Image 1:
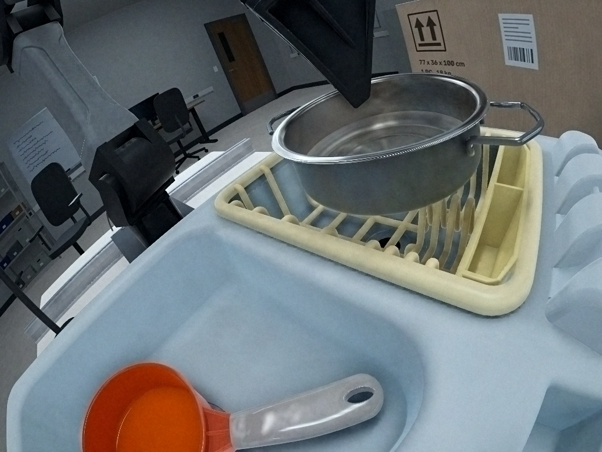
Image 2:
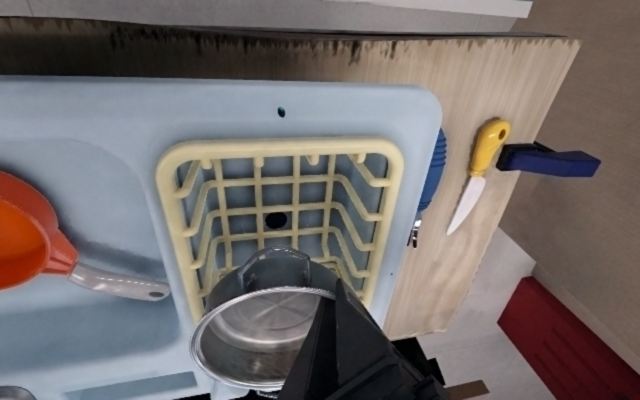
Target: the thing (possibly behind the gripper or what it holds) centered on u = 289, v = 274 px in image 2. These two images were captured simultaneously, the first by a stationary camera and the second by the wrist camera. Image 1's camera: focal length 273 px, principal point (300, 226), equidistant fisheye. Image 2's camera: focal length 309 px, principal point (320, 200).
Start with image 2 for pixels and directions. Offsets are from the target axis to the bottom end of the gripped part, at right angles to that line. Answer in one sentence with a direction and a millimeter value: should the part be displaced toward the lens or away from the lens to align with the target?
It should be displaced 15.9 mm toward the lens.

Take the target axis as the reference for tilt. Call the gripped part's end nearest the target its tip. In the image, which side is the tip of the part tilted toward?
Right

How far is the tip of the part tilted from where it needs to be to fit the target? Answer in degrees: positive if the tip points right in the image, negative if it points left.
+4°

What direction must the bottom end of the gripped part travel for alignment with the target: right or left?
right

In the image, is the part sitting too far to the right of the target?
No

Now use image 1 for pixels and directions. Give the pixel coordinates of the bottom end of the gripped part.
(389, 159)

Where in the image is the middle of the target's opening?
(372, 162)

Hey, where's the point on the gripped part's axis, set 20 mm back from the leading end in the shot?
(380, 122)

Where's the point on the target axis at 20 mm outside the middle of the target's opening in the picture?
(364, 130)

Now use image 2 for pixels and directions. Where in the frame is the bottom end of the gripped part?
(278, 303)

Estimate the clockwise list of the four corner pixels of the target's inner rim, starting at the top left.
(165, 159), (399, 151), (358, 338), (211, 362)

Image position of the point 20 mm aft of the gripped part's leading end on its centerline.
(280, 329)

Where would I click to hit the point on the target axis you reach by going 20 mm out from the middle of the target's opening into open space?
(294, 298)

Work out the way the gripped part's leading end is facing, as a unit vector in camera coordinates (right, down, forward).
[-0.15, -0.55, 0.82]

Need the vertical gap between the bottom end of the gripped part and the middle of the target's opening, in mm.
8.2

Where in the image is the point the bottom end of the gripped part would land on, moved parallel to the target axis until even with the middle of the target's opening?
(277, 293)

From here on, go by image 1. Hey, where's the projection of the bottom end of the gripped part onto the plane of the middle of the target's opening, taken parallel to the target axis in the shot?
(392, 173)
